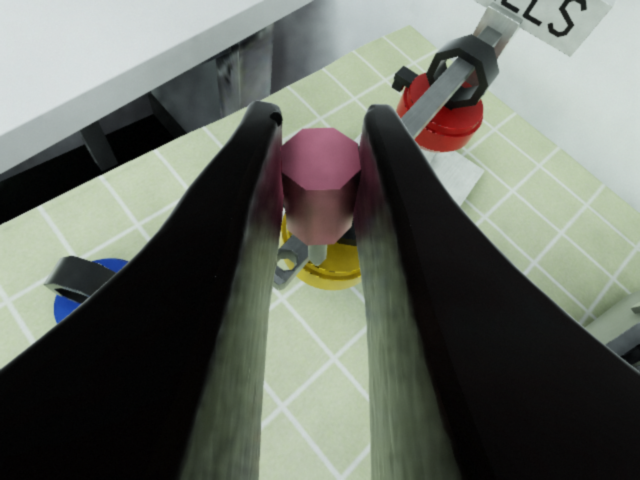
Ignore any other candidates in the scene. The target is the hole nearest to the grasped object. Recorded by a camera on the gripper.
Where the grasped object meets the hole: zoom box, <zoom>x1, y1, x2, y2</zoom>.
<zoom>260, 190, 370, 300</zoom>
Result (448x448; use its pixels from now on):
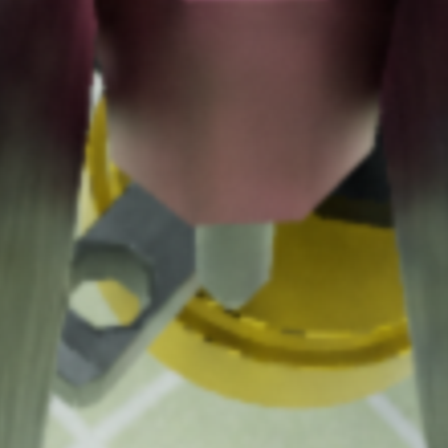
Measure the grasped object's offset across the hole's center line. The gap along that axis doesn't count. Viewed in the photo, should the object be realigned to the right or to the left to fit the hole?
Left
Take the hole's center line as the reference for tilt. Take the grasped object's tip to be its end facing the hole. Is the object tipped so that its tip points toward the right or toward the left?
Its tip points toward the right.
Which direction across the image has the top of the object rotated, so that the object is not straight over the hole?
Left
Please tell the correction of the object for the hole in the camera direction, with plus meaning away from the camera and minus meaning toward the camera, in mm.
+2.7 mm
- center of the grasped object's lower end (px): (231, 296)
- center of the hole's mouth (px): (108, 285)
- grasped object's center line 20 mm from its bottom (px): (236, 161)
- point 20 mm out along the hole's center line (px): (133, 169)
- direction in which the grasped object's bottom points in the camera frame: [-0.02, 0.47, 0.88]
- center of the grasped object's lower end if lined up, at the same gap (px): (120, 228)
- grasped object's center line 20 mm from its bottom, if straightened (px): (280, 169)
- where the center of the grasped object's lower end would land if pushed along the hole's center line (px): (211, 349)
